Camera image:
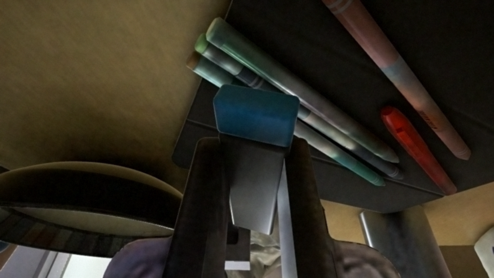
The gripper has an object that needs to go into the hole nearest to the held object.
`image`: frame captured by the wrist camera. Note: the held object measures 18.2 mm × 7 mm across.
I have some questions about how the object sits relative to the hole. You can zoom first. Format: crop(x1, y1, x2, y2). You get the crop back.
crop(170, 108, 340, 278)
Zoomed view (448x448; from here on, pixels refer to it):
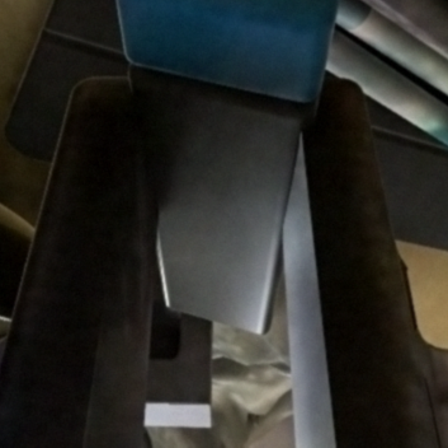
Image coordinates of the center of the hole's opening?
[127, 328]
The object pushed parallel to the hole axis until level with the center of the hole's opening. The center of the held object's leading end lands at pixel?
[219, 348]
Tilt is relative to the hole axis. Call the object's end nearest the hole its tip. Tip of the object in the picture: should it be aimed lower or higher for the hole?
higher
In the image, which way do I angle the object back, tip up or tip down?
Tip up
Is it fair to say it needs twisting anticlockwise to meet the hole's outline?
Yes
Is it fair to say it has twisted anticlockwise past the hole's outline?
No
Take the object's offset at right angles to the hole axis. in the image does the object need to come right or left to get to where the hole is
left
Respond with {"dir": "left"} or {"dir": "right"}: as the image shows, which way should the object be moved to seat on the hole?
{"dir": "left"}
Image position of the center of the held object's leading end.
[219, 303]
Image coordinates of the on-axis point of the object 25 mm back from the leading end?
[221, 236]
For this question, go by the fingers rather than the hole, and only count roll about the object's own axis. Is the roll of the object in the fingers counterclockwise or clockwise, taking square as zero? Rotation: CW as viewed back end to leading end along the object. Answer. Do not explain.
clockwise
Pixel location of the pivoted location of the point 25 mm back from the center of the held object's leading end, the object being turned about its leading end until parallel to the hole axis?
[220, 251]
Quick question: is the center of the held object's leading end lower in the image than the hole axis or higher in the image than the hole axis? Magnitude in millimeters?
4.3 mm lower
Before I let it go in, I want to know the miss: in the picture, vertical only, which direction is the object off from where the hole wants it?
Down
